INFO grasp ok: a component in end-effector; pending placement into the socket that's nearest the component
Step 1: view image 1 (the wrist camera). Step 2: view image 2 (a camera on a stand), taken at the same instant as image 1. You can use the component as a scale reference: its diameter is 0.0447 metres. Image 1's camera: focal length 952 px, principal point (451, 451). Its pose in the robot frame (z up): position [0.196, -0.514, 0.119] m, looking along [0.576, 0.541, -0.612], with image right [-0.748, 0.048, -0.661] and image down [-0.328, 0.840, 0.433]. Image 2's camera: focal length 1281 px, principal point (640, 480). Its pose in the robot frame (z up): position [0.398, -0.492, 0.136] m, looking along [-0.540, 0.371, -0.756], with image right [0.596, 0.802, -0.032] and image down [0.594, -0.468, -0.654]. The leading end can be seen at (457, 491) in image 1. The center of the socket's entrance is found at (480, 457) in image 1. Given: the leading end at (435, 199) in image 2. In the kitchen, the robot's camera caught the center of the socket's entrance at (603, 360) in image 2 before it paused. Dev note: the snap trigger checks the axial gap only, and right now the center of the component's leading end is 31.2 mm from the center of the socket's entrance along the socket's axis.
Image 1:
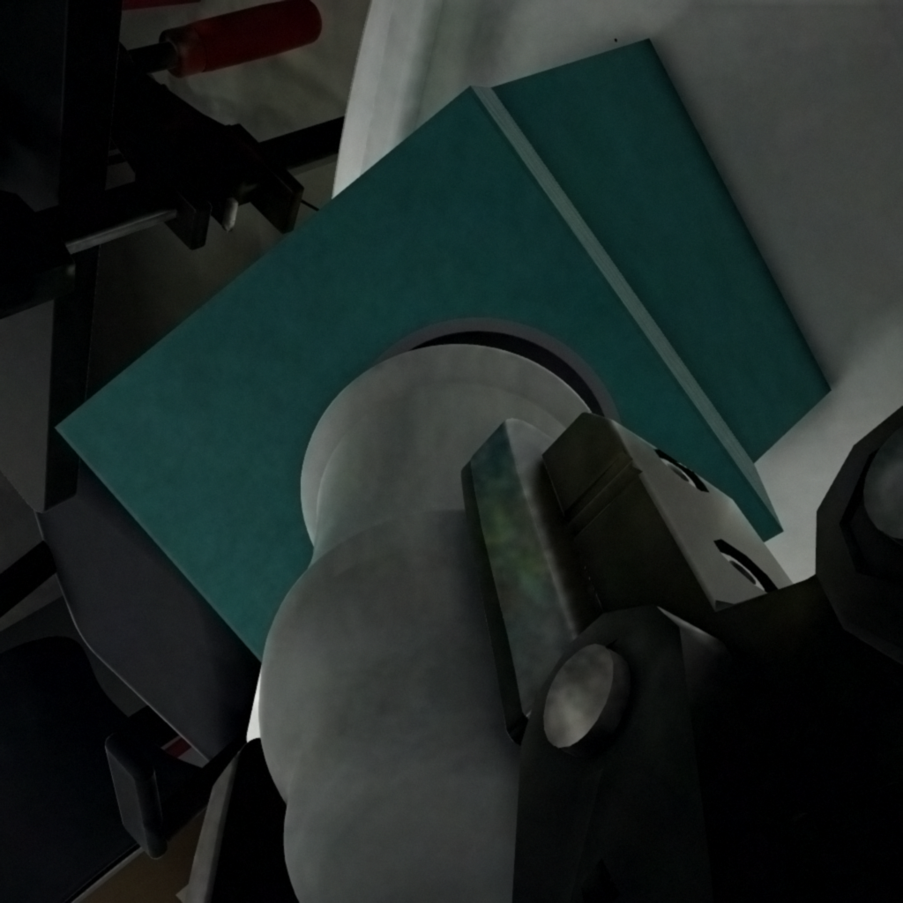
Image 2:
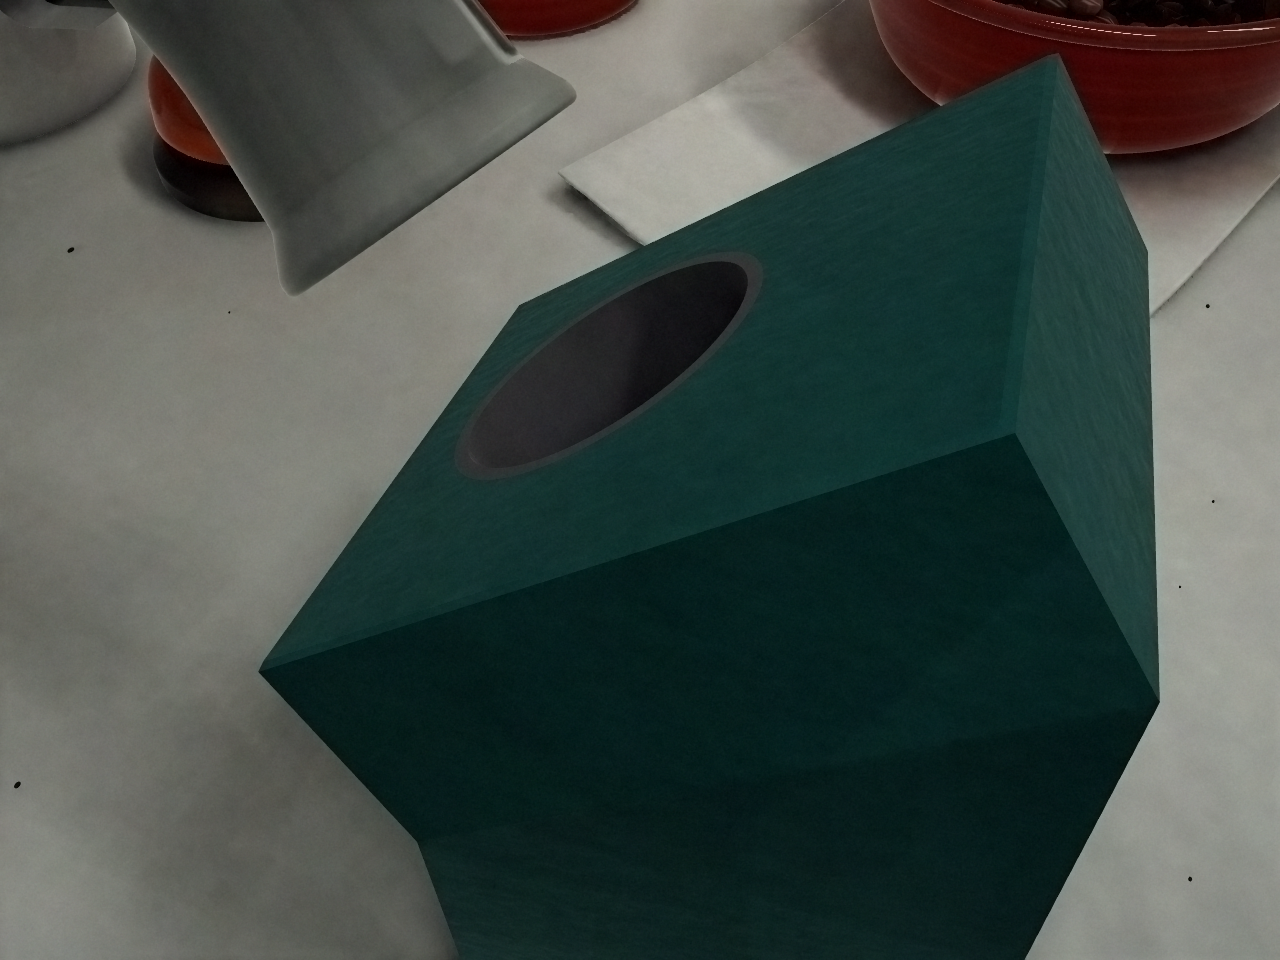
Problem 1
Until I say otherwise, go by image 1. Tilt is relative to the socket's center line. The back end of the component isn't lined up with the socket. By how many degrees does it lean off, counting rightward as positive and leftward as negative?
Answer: +8°
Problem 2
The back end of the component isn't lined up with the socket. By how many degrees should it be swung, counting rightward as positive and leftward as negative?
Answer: -8°
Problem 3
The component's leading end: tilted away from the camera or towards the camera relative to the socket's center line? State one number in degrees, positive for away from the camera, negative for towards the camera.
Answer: 0
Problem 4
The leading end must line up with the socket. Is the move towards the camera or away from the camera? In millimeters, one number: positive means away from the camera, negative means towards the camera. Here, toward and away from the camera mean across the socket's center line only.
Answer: 6.3
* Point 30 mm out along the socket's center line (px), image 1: (459, 529)
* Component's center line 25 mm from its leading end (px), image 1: (458, 580)
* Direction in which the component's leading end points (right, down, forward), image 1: [0.00, -0.39, 0.92]
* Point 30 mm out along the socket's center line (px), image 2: (479, 177)
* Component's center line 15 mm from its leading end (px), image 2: (364, 97)
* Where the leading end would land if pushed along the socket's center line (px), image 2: (569, 389)
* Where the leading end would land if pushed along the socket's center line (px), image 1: (481, 423)
